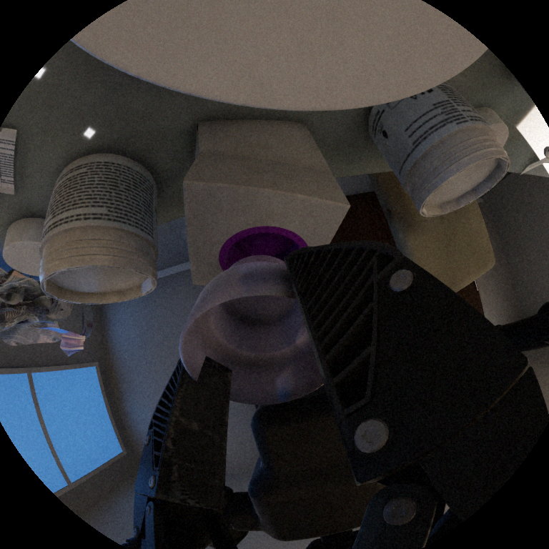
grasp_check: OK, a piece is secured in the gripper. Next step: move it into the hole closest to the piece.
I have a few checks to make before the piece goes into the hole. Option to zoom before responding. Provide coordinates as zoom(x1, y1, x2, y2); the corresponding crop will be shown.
zoom(160, 210, 380, 430)
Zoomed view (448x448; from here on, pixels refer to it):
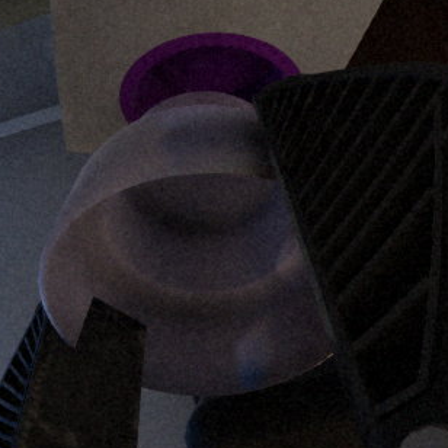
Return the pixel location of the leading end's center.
(204, 164)
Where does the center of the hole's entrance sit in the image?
(212, 103)
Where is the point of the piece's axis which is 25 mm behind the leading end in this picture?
(205, 215)
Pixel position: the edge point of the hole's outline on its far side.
(213, 148)
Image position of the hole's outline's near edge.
(211, 45)
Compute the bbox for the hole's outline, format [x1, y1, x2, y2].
[134, 45, 289, 147]
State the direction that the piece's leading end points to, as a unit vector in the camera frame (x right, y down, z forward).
[-0.07, -0.43, 0.90]
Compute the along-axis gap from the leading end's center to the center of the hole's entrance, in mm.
18.8
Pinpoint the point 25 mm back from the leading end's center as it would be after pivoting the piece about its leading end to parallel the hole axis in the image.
(207, 245)
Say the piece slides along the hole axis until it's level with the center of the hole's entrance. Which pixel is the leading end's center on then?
(202, 113)
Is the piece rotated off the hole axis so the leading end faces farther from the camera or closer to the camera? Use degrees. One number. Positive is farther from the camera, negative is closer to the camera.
+28
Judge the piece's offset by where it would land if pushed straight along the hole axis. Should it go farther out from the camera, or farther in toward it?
Farther in toward the camera, 4.3 mm.
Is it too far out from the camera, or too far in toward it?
Too far out from the camera, 4.3 mm.
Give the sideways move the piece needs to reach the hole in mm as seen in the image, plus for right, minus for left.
+3.3 mm
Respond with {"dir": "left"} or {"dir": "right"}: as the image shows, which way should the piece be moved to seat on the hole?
{"dir": "right"}
